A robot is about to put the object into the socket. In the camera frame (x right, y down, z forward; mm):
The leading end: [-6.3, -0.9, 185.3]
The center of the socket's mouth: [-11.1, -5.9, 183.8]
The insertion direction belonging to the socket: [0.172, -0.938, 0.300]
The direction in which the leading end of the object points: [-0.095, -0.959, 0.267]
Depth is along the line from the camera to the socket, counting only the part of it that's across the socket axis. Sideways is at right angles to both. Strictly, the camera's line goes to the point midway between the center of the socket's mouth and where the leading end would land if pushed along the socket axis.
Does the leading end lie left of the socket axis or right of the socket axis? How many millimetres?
right, 5.8 mm
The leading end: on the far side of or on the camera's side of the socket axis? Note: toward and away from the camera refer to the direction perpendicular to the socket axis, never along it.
far side
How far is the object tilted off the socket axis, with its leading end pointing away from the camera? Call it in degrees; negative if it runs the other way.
-1
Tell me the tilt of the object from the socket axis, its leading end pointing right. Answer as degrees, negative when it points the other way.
-16
